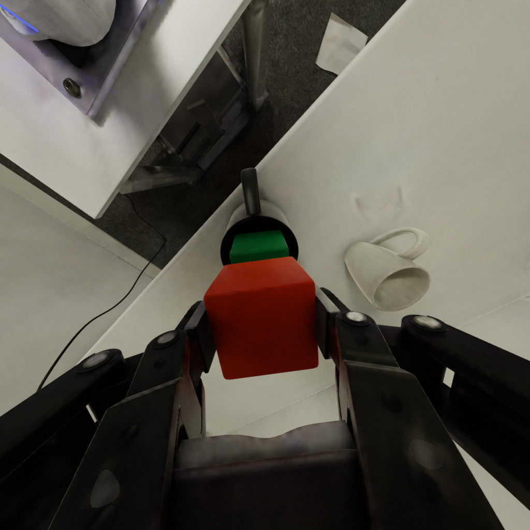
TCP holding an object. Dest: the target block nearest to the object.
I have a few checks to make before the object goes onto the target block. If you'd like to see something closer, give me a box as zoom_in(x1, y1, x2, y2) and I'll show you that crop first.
zoom_in(130, 200, 330, 400)
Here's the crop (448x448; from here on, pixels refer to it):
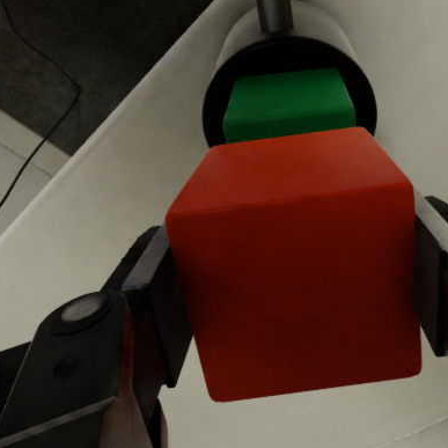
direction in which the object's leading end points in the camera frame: [-0.04, -0.28, 0.96]
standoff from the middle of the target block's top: 25 mm

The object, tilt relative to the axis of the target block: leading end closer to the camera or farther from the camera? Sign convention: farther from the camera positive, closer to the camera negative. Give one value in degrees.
+14

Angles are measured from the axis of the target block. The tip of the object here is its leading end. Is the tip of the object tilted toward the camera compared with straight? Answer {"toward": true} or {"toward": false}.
{"toward": false}
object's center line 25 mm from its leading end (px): (299, 243)
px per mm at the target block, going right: 2.5
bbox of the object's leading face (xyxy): [210, 124, 374, 275]

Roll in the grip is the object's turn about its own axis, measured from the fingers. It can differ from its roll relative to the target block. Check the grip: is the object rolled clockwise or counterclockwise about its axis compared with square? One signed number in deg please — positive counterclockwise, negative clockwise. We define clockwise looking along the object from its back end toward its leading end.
+1
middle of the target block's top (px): (295, 171)
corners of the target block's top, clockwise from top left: (220, 122), (355, 108), (358, 212), (244, 225)

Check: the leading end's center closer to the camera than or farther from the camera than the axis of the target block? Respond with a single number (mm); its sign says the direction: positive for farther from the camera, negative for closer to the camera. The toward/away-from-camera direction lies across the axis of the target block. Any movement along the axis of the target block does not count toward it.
-3

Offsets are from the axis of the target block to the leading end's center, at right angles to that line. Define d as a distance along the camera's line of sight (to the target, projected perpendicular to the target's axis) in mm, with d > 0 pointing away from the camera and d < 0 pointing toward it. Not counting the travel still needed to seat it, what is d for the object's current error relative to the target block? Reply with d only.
-3
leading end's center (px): (297, 204)
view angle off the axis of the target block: 34°
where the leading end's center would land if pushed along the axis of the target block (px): (294, 164)

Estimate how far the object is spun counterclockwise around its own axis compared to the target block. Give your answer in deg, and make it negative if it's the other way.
+1

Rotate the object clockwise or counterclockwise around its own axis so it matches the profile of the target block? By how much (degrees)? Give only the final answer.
1° clockwise
